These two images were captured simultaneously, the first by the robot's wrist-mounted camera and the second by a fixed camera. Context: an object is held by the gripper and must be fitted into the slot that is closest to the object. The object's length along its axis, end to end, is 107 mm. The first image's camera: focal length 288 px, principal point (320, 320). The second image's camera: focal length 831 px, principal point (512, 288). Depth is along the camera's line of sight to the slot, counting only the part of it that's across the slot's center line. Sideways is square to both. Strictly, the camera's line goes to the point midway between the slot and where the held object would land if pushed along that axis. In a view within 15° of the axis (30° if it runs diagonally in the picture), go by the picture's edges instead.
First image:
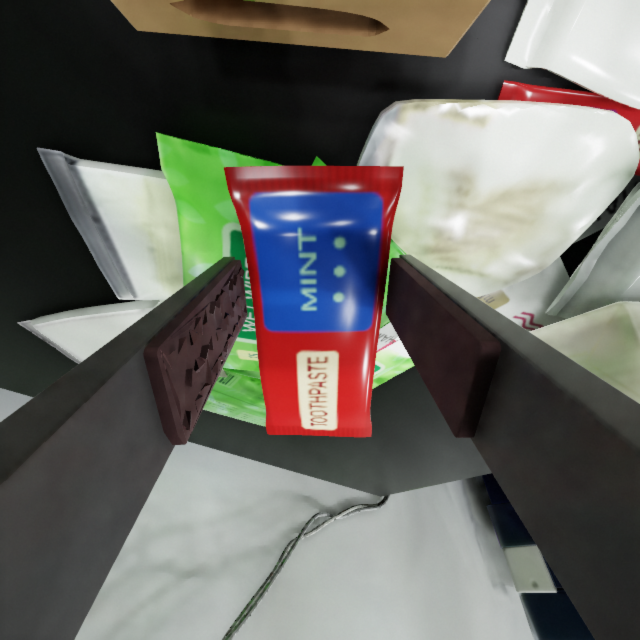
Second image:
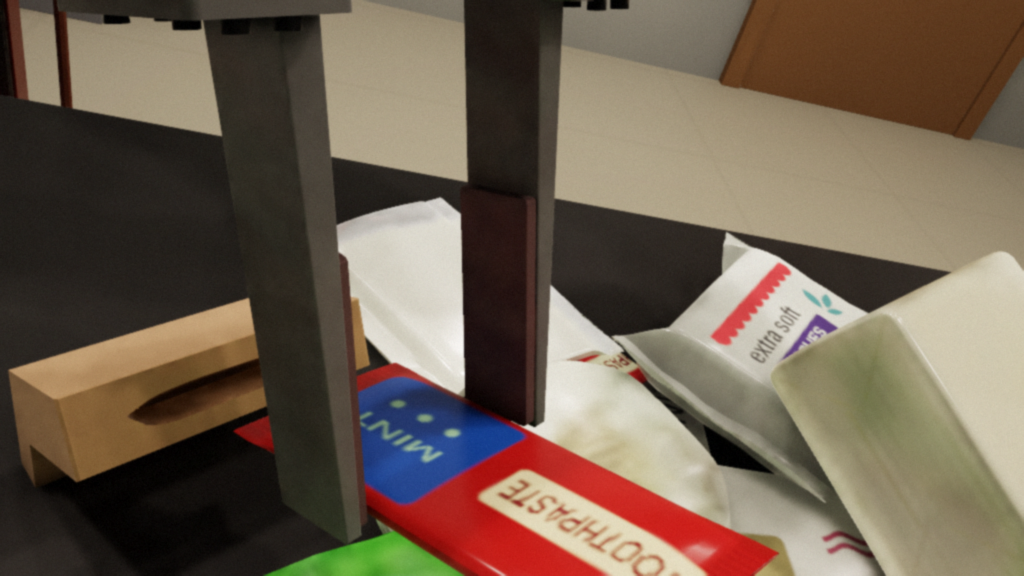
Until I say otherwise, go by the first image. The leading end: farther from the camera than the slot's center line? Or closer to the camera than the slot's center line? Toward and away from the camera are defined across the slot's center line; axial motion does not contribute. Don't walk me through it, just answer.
Closer
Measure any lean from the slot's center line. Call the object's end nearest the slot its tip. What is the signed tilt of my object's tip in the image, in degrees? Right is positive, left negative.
-5.2°
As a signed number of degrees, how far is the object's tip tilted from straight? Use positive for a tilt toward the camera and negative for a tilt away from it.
+10.7°
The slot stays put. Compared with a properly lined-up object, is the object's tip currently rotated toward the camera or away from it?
The tip is rotated 10.7° toward the camera.
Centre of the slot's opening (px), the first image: (283, 17)
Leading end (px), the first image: (314, 164)
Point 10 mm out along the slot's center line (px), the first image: (282, 69)
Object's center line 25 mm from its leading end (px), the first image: (317, 257)
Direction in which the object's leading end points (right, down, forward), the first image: [-0.02, -0.88, -0.47]
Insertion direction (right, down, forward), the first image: [0.06, -0.95, -0.29]
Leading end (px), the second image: (320, 393)
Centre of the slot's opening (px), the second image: (227, 384)
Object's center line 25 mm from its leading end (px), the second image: (391, 432)
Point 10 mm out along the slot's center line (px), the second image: (245, 392)
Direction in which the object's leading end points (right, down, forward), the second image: [-0.77, -0.27, 0.58]
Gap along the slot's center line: 30.6 mm
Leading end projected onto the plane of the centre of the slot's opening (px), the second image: (258, 370)
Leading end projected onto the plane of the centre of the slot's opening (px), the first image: (321, 19)
